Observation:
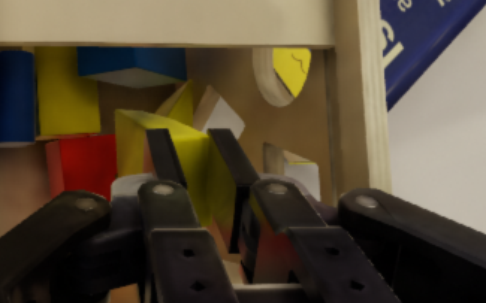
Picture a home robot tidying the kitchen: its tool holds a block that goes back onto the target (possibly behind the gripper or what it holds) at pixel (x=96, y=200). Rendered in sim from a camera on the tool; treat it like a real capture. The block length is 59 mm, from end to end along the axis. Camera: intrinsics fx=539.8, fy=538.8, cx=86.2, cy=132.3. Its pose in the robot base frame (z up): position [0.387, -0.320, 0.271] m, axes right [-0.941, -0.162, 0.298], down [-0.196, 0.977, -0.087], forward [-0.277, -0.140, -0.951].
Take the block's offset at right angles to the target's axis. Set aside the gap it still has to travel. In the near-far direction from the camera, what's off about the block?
It's too far from the camera.

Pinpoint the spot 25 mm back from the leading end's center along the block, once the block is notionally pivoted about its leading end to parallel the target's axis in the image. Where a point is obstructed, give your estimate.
[156, 137]

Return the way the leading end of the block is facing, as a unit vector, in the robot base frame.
[0.00, -0.28, -0.96]

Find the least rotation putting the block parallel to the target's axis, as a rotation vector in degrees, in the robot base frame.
[17, 0, 0]

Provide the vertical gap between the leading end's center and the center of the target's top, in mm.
27.3 mm

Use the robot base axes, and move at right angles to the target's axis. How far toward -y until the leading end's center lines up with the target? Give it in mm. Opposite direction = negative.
-25.5

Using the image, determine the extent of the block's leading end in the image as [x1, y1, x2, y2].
[114, 109, 147, 177]

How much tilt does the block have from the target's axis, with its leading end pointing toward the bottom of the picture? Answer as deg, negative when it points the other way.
-16.2

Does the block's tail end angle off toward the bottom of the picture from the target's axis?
Yes

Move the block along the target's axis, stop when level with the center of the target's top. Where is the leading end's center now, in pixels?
[108, 146]

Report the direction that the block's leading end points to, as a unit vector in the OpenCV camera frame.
[-0.24, -0.20, 0.95]

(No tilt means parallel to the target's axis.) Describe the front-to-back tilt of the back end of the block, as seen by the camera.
Leaning toward the camera

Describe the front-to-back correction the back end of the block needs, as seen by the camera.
Leaning away from the camera

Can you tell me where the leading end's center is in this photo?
[131, 142]

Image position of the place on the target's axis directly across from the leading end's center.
[118, 203]

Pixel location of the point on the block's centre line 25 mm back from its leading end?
[153, 156]
